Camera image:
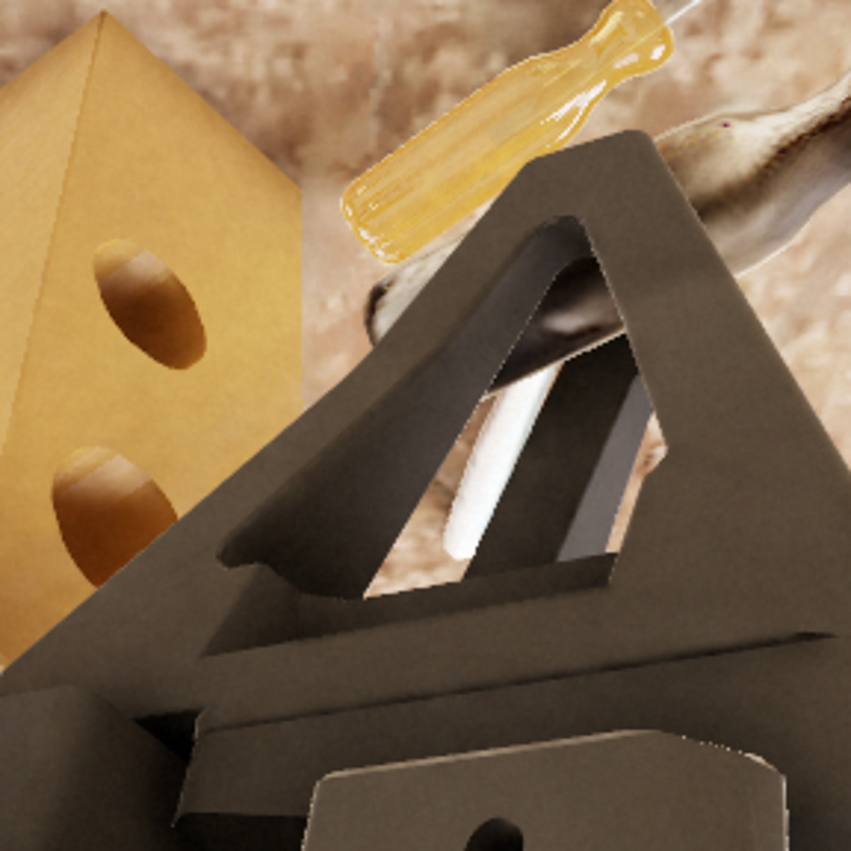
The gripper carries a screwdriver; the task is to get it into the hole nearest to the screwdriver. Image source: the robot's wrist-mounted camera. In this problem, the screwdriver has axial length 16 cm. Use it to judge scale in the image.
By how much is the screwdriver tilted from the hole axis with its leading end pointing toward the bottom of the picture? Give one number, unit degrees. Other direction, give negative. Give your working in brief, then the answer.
Leading end at (386, 358)
50 mm back along its center line: (788, 157)
If it were straight, that would be at (761, 113)
The difference has a component of 52.6 px toward the bottom of the picture
At about 9.49 px/mm, that's 52.6 / 9.49 = 5.5 mm
Its back end leans asin(5.5 / 50) = 6° that way, so its leading end points toward the top of the picture
So: -6
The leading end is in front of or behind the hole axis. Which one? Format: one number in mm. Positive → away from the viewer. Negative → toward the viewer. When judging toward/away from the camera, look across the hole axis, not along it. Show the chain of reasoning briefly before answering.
Leading end at (386, 358), hole at (123, 527)
Gap along the axis ≈ 35.8 mm
Pushed straight in, it lands at (151, 512)
Its miss has a component of 31.1 px away from the viewer
Scale that way ≈ 5.15 px/mm
Offset = 31.1 / 5.15 = 6.0 mm
So: 6.0
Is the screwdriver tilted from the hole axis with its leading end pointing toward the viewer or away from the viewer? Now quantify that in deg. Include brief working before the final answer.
If it were straight, the screwdriver would be seen about 67° from end-on
It's seen about 72° from end-on
Its back end leans 72 - 67 = 5° away from the viewer, so its leading end points toward the viewer
So: toward, 5°
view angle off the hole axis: 55°
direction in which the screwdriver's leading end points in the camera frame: [-0.88, 0.45, 0.16]
